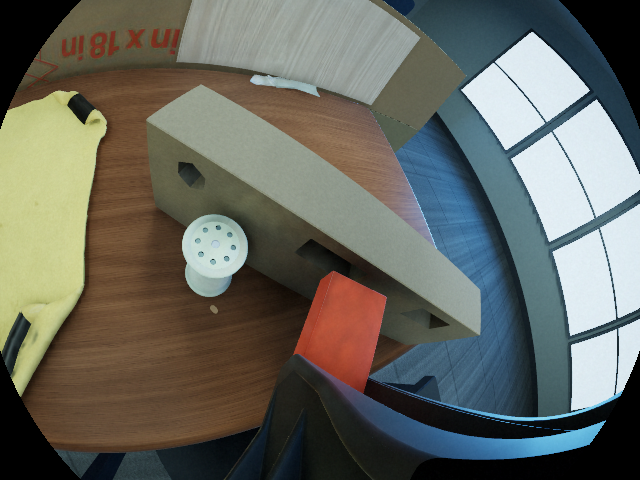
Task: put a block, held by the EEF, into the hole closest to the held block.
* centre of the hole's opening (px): (330, 263)
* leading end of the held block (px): (353, 288)
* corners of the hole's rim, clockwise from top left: (293, 252), (311, 238), (368, 274), (346, 283)
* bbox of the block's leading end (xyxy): [320, 269, 387, 303]
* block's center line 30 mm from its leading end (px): (334, 352)
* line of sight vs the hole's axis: 60.6°
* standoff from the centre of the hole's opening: 10 mm
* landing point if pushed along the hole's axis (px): (358, 270)
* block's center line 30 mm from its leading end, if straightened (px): (335, 352)
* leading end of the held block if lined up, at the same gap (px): (324, 280)
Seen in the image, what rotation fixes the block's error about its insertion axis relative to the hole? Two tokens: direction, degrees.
clockwise 7.7
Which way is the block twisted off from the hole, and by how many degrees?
Counterclockwise, 7.7°
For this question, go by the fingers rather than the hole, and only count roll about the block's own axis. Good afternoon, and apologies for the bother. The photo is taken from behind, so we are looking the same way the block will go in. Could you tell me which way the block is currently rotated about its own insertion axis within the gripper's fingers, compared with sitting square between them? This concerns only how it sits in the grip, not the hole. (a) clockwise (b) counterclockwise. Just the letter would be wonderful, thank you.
b
